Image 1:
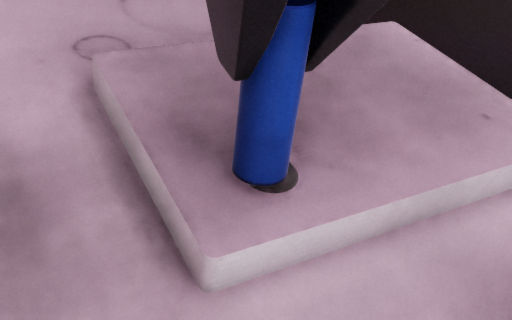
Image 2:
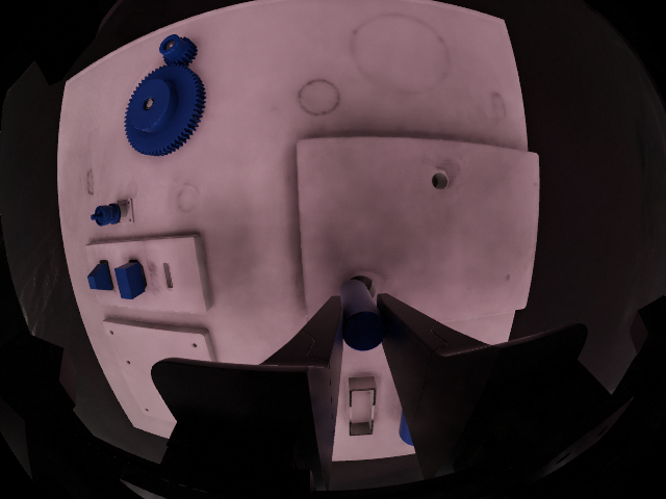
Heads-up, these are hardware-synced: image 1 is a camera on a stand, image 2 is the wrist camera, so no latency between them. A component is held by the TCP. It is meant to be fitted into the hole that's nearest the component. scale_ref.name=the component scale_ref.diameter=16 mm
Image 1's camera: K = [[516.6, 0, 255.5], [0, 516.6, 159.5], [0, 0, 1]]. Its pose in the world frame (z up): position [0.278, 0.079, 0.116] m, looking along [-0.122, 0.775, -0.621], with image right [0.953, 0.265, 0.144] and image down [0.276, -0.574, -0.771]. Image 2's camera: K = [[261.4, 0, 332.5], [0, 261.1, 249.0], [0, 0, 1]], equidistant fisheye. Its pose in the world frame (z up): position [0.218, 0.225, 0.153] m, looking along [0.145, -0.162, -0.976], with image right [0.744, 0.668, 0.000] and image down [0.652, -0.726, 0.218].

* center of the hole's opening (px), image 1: (269, 172)
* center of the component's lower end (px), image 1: (259, 171)
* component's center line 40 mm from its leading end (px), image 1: (277, 37)
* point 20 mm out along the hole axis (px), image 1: (281, 116)
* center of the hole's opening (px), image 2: (360, 290)
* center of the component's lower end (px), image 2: (353, 293)
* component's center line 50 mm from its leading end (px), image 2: (364, 332)
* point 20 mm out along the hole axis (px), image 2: (364, 306)
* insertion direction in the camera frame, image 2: [0.00, -0.22, 0.98]
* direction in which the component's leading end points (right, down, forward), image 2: [-0.01, -0.12, 0.99]
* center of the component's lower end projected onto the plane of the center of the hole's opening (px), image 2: (352, 291)
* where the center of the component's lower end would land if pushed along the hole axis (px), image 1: (258, 176)
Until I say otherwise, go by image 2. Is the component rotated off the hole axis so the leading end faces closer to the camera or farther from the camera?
farther
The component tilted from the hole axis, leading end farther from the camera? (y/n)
yes
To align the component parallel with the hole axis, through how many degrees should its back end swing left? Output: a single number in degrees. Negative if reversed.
2
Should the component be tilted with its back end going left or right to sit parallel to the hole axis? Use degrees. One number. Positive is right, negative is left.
-2
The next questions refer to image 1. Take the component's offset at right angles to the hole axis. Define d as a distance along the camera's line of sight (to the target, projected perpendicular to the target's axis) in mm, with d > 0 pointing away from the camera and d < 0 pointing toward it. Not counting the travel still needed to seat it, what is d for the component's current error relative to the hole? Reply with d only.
-2.8
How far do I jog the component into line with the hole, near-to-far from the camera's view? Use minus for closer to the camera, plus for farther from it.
+2.8 mm
